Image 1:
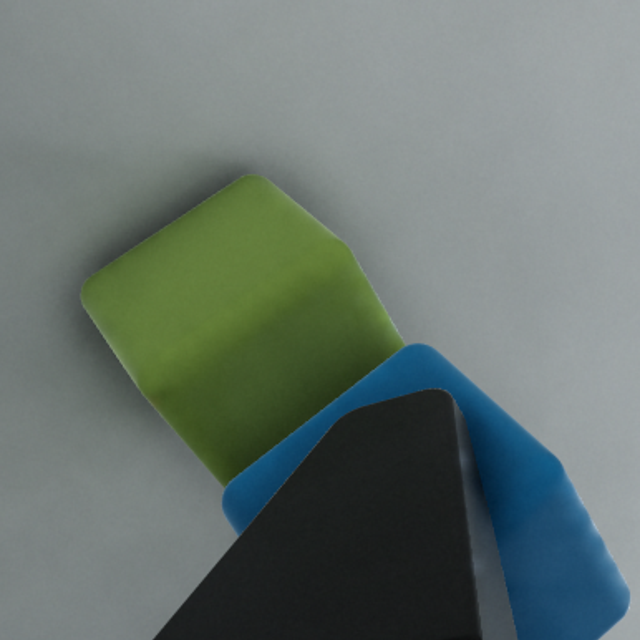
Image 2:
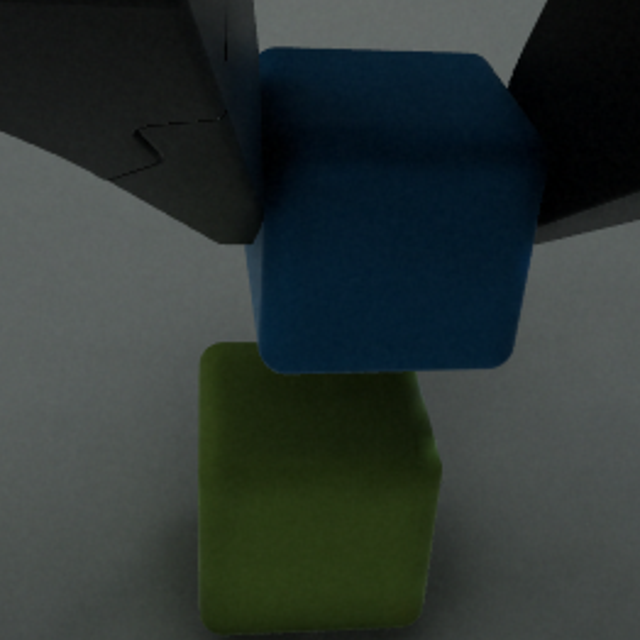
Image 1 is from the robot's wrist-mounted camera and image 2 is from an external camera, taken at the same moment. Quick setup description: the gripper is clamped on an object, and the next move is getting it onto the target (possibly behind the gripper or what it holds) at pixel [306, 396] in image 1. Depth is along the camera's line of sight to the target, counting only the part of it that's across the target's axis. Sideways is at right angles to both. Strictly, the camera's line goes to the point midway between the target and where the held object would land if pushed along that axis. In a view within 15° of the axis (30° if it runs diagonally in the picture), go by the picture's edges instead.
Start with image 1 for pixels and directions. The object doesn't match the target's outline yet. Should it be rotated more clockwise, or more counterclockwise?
It should be rotated more clockwise.
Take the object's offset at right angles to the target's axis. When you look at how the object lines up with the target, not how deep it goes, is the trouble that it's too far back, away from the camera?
Yes
